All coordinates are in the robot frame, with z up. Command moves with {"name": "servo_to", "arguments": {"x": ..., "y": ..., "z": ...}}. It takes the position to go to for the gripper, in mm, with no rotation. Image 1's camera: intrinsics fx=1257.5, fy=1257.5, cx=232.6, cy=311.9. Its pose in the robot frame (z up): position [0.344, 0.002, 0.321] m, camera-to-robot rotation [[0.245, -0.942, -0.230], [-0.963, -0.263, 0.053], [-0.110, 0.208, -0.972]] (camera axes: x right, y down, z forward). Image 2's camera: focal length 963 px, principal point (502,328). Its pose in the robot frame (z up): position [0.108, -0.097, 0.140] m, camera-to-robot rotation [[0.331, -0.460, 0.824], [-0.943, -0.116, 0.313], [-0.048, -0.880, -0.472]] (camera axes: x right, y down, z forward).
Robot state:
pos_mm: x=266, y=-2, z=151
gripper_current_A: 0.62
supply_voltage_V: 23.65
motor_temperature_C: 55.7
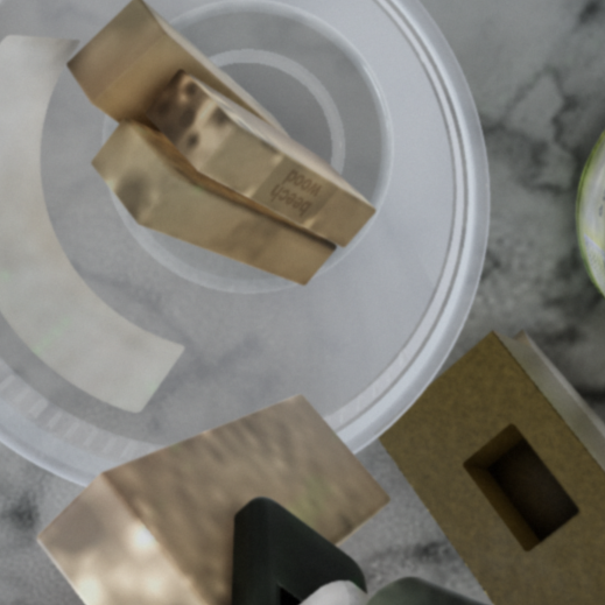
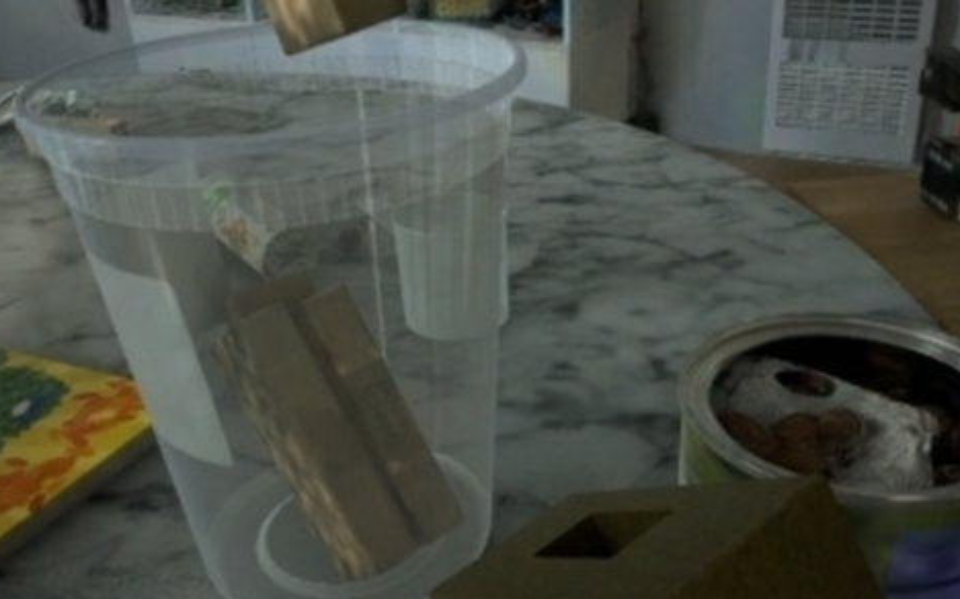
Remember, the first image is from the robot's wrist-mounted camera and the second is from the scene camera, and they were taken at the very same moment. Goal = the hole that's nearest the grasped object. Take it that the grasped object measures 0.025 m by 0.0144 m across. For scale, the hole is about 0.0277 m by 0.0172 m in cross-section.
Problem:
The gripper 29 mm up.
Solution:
{"name": "servo_to", "arguments": {"x": 266, "y": -2, "z": 180}}
